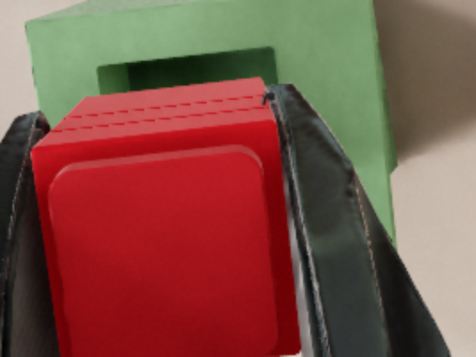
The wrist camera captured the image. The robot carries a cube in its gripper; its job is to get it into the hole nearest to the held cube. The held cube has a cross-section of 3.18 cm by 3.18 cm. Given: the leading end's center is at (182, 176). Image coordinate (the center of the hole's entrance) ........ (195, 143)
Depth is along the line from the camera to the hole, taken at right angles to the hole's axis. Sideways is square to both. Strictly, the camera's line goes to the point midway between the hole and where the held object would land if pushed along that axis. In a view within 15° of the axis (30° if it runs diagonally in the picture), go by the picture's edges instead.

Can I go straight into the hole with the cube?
Not yet. Swing the cube's back end 4 degrees left and 4 degrees away from the camera, pivoting on its leading end. Move the cube 2 mm toward the camera. Then guide it straight in.
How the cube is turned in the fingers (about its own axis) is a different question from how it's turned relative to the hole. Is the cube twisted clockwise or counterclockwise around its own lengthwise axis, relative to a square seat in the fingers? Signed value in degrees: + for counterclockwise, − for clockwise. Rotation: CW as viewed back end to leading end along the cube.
0
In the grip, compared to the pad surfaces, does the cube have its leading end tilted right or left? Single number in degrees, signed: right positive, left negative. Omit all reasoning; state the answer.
0
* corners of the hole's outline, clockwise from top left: (95, 66), (273, 46), (294, 221), (121, 236)
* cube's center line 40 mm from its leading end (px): (166, 258)
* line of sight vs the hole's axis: 17 degrees
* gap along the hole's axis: 16 mm
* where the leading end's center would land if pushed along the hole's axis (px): (194, 151)
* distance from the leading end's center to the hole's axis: 2 mm
